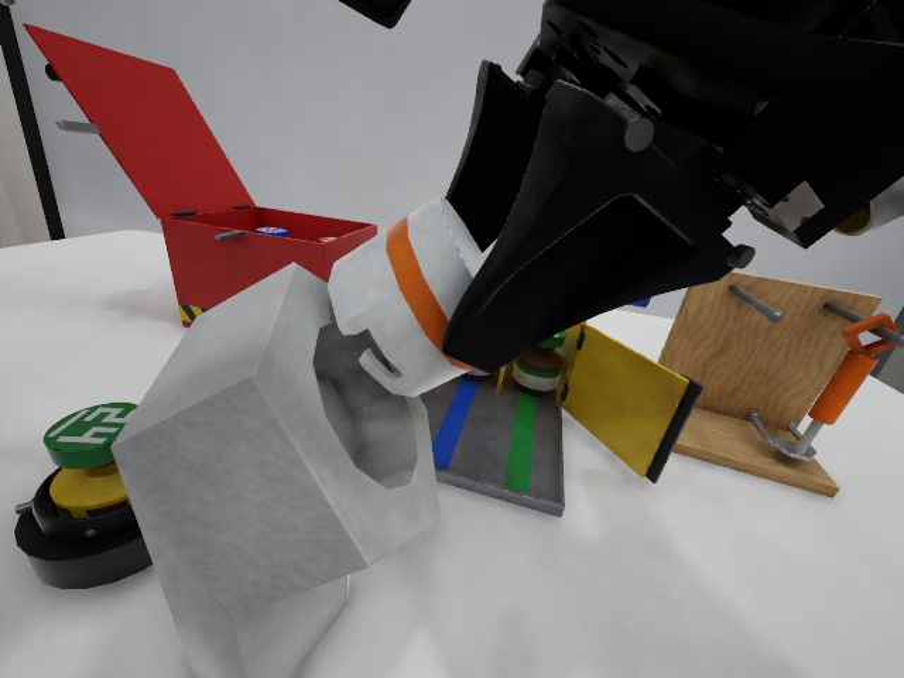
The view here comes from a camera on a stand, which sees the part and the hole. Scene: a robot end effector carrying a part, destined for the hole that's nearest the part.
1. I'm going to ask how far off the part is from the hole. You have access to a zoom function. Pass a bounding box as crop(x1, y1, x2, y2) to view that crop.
crop(200, 90, 660, 550)
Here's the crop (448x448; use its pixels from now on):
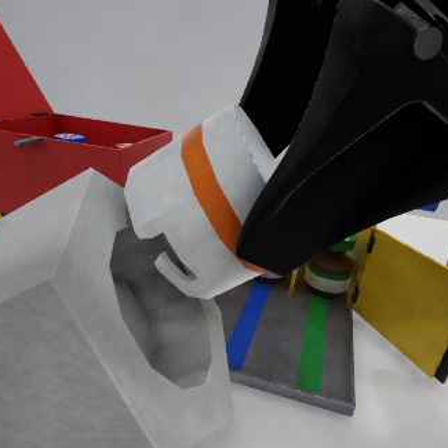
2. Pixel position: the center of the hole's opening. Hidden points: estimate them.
[168, 301]
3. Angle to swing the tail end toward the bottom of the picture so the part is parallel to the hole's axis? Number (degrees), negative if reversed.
2
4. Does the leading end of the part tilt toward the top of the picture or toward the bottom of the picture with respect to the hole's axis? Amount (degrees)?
down, 2 degrees
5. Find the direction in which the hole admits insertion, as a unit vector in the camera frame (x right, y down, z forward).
[-0.89, 0.42, 0.17]
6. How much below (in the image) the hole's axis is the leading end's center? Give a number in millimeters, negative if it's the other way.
-23.9
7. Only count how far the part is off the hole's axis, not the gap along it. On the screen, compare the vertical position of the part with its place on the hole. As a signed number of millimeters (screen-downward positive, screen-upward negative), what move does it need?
+23.9 mm
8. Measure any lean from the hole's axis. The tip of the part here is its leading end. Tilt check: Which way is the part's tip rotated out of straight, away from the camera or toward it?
The tip is rotated 6° away from the camera.
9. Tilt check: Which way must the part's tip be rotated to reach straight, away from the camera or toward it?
The tip must be rotated 6° toward the camera.
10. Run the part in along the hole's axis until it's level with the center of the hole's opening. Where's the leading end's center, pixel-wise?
[162, 238]
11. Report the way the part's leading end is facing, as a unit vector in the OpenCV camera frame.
[-0.86, 0.44, 0.27]
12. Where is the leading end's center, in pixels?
[177, 231]
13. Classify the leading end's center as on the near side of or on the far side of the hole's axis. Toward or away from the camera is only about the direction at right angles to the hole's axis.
far side
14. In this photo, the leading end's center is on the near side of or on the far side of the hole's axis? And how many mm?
far side, 22.1 mm
